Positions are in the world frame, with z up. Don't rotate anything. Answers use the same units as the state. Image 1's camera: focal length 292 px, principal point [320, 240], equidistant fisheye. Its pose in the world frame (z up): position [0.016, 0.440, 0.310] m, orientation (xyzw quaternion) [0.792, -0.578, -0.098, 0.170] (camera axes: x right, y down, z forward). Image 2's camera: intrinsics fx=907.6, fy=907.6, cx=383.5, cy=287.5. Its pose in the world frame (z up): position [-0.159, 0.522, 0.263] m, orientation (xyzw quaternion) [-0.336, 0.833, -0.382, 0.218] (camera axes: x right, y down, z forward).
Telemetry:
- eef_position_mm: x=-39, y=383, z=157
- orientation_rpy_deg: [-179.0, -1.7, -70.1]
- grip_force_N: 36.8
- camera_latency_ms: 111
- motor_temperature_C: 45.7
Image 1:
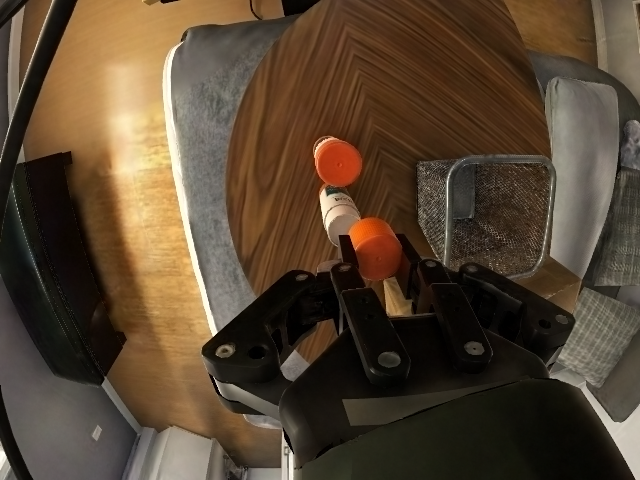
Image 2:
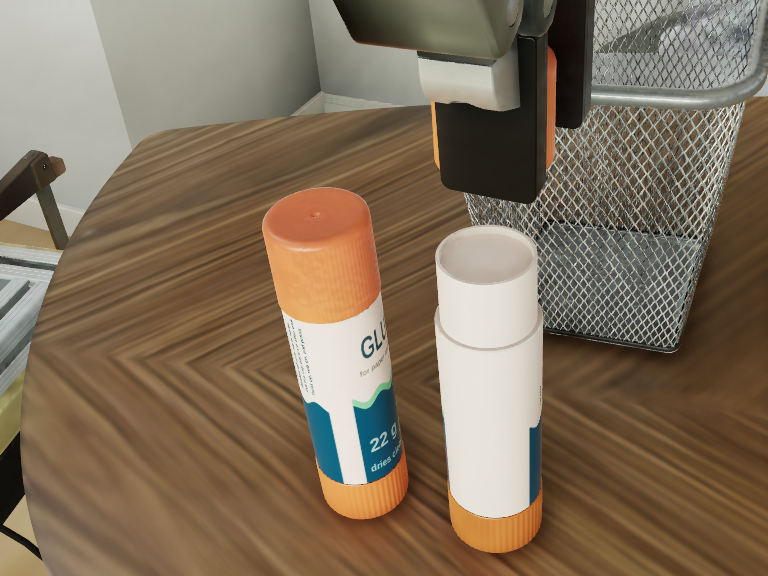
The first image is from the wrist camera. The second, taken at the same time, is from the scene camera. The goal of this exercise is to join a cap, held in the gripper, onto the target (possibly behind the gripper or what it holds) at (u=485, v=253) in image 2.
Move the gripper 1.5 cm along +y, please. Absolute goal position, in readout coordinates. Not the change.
x=-39, y=398, z=157
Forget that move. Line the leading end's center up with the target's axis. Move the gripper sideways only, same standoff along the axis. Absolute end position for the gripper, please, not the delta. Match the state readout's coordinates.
x=-45, y=394, z=157
